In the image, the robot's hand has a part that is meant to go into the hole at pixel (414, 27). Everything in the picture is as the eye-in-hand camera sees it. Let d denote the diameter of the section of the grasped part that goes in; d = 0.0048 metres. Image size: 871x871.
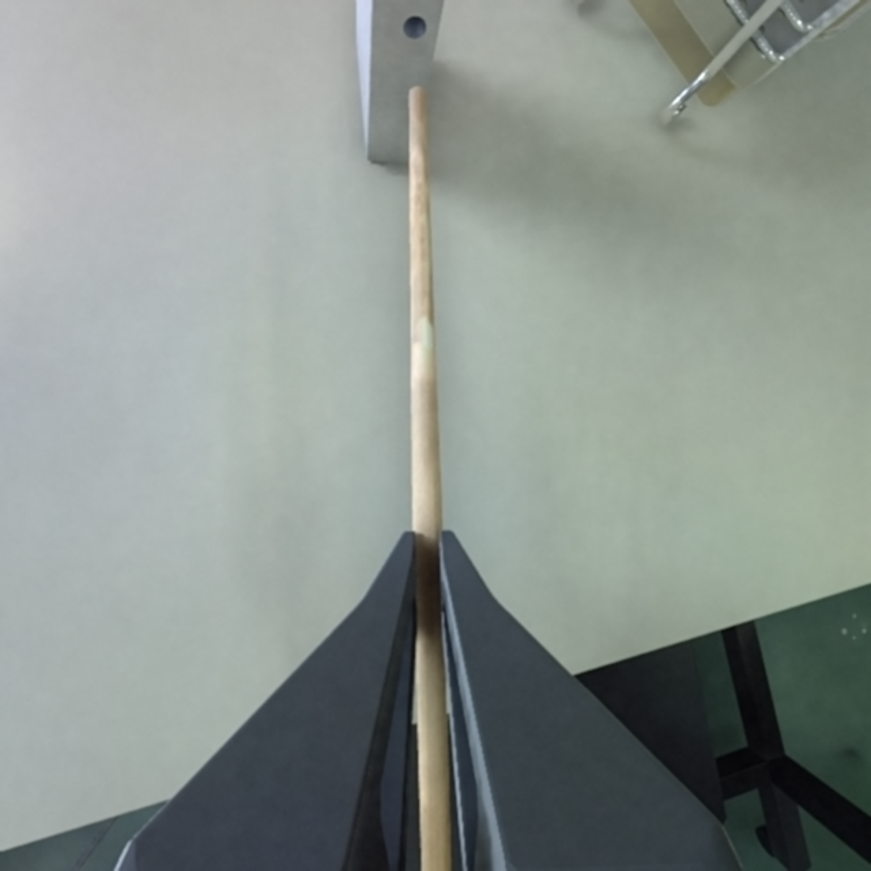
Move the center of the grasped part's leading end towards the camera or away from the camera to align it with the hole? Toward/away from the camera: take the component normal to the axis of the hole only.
towards
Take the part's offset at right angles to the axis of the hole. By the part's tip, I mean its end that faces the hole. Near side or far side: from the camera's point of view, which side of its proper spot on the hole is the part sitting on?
Far side
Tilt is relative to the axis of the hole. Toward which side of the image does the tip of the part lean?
Right
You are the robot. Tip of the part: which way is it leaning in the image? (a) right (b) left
a
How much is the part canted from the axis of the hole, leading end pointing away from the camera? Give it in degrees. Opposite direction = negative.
-0.8
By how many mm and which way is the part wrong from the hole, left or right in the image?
1 mm left
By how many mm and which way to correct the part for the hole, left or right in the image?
1 mm right
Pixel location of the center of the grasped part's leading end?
(417, 92)
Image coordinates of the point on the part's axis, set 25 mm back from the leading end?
(419, 188)
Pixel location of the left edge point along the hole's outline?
(403, 29)
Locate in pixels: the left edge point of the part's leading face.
(409, 92)
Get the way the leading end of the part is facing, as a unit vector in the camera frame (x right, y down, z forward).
[-0.03, -1.00, 0.00]
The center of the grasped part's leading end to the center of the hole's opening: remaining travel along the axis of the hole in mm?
8 mm
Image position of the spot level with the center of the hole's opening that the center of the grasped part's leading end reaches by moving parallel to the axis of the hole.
(414, 61)
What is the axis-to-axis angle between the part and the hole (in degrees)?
3.8
